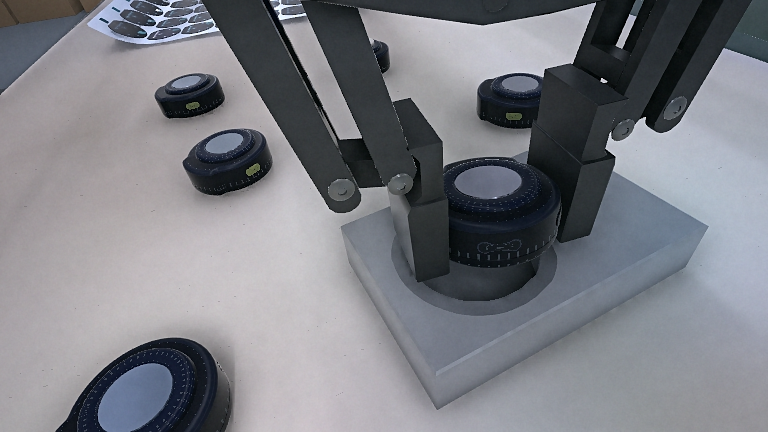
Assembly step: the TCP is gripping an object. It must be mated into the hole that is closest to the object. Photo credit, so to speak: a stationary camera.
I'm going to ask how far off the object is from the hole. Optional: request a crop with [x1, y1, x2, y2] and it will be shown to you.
[290, 60, 600, 370]
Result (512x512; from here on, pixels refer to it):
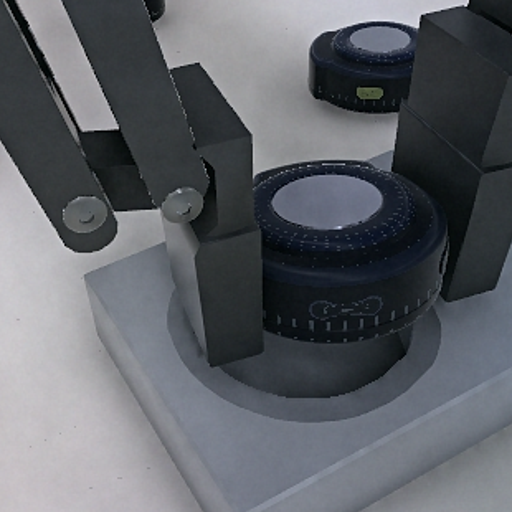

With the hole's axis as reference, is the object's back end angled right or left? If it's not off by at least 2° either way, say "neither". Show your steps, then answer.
Lower end at (326, 272)
10 mm back along its center line: (325, 210)
If it were straight, that would be at (331, 216)
The difference has a component of 6.0 px left
At about 7.85 px/mm, that's 6.0 / 7.85 = 0.8 mm
Its back end leans asin(0.8 / 10) = 5° that way, so its lower end points right
Final answer: Left

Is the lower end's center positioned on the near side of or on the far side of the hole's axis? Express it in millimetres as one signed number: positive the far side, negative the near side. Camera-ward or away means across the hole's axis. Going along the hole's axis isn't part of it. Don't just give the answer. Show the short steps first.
Lower end at (326, 272), hole at (297, 306)
Gap along the axis ≈ 4.9 mm
Pushed straight in, it lands at (324, 296)
Its miss has a component of 11.6 px to the far side
Scale that way ≈ 4.94 px/mm
Offset = 11.6 / 4.94 = 2.3 mm
Final answer: 2.3

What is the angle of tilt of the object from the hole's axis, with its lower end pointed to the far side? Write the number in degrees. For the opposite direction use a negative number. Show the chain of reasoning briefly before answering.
Lower end at (326, 272)
10 mm back along its center line: (325, 210)
If it were straight, that would be at (331, 216)
The difference has a component of 6.1 px to the far side
At about 4.72 px/mm, that's 6.1 / 4.72 = 1.3 mm
Its back end leans asin(1.3 / 10) = 7° that way, so its lower end points to the near side
Final answer: -7
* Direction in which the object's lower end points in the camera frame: [0.15, 0.83, 0.54]
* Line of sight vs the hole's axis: 44°
